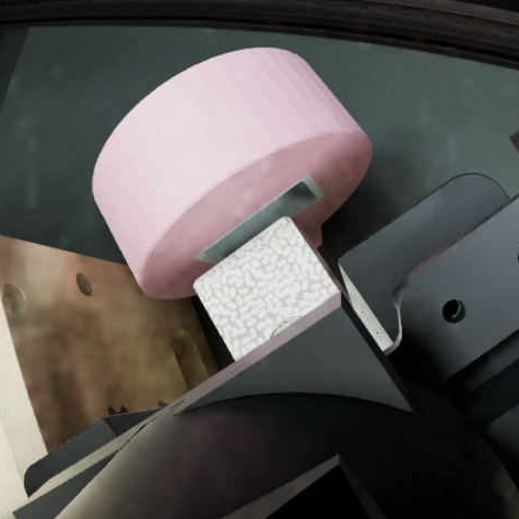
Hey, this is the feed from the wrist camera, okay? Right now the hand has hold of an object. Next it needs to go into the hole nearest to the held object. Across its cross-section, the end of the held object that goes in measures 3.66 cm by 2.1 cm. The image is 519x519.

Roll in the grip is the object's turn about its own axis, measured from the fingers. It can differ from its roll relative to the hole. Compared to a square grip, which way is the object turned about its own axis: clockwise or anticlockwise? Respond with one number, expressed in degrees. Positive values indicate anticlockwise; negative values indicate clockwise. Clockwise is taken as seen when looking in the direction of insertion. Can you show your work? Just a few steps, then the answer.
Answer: Across its leading end, its midline runs from (205, 288) to (296, 223)
Square in the fingers, that would run from (205, 288) to (296, 222)
So it's rolled about 1° clockwise
Answer: -1

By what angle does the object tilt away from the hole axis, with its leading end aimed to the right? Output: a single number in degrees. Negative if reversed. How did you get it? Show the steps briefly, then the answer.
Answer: Leading end at (250, 256)
20 mm back along its center line: (281, 307)
If it were straight, that would be at (283, 308)
The difference has a component of 0.7 px to the left
At about 3.26 px/mm, that's 0.7 / 3.26 = 0.2 mm
Its tail end leans asin(0.2 / 20) = 1° that way, so its leading end points to the right
Answer: +1

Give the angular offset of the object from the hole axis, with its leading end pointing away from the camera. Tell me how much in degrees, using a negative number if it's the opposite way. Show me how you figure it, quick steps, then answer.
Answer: Leading end at (250, 256)
20 mm back along its center line: (281, 307)
If it were straight, that would be at (283, 308)
The difference has a component of 1.2 px nearer to the camera
At about 0.61 px/mm, that's 1.2 / 0.61 = 2.0 mm
Its tail end leans asin(2.0 / 20) = 6° that way, so its leading end points further from the camera
Answer: +6

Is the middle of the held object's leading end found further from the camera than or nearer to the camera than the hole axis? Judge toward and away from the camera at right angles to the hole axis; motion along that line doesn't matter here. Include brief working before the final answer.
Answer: Leading end at (250, 256), hole at (262, 224)
Gap along the axis ≈ 5.4 mm
Pushed straight in, it lands at (241, 242)
Its miss has a component of 3.8 px further from the camera
Scale that way ≈ 1.04 px/mm
Offset = 3.8 / 1.04 = 3.7 mm
Answer: Further

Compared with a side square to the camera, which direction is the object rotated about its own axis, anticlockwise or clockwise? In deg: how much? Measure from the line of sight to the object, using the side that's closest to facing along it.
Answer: 10° anticlockwise

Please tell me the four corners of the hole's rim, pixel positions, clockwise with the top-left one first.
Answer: (202, 253), (302, 180), (317, 198), (227, 262)

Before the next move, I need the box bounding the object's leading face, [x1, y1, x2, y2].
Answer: [190, 212, 304, 293]

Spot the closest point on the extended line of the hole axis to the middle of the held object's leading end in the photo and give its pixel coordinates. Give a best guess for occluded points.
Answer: (271, 238)
